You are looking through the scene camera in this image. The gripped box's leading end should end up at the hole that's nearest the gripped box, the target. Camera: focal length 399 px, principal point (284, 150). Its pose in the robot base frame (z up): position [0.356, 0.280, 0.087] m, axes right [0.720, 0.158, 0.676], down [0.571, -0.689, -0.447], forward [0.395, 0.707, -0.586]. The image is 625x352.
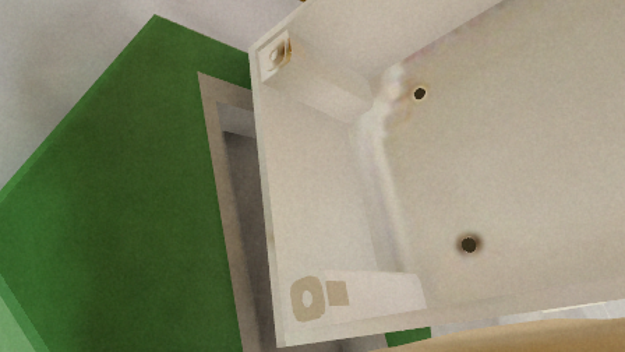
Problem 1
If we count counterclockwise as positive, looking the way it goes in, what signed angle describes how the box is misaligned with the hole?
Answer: -5.5°

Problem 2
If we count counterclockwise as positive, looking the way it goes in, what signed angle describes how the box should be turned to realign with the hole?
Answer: 5.5°

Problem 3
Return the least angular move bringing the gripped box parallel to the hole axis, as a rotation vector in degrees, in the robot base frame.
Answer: [-3, -1, 0]

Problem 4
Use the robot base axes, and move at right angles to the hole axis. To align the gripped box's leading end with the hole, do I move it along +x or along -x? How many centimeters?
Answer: 0.58 cm +x

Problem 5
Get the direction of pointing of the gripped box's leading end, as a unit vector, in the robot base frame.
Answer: [-0.03, 0.05, -1.00]

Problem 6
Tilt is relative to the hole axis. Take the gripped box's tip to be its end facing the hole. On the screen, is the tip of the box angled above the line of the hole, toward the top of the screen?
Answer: Yes

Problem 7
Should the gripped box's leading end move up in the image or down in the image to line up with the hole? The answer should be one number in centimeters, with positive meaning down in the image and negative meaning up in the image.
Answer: 0.88

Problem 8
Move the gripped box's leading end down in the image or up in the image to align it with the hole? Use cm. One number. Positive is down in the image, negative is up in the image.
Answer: 0.88

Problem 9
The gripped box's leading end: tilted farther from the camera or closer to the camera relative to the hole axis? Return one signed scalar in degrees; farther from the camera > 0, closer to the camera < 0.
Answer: 1.2
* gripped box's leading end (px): (316, 186)
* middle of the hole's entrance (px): (299, 235)
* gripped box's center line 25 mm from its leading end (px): (406, 144)
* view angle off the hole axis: 50.2°
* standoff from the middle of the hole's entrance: 1.02 cm
